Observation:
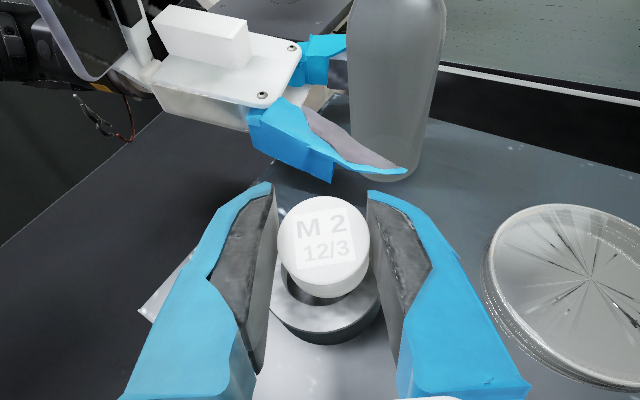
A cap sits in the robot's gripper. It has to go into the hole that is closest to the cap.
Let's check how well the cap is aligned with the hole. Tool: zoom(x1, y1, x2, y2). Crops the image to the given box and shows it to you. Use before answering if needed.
zoom(240, 190, 410, 360)
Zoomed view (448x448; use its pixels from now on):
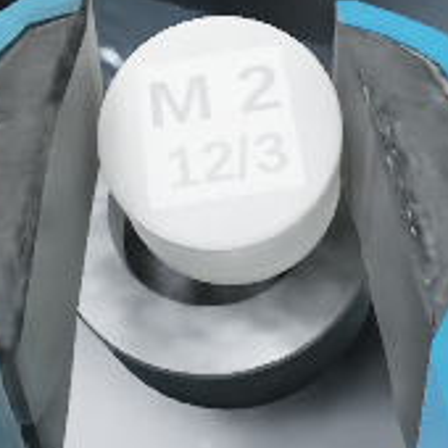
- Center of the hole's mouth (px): (211, 197)
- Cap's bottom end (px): (230, 171)
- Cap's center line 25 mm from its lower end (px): (218, 127)
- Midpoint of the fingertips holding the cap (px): (219, 42)
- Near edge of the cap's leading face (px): (262, 279)
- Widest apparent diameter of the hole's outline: 214 px
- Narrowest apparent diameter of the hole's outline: 199 px
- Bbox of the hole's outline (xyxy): [107, 104, 319, 305]
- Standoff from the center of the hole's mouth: 13.1 mm
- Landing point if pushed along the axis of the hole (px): (237, 198)
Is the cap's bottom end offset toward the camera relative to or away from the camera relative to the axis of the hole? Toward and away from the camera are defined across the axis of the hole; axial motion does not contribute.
Toward
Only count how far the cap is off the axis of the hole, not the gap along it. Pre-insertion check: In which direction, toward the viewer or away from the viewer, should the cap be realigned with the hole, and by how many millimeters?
Away from the viewer, 1.9 mm
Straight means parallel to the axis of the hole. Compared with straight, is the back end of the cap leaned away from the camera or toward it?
Toward the camera
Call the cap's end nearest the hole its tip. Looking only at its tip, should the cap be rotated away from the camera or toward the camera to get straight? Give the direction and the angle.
Toward the camera, 9°
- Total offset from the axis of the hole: 5.3 mm
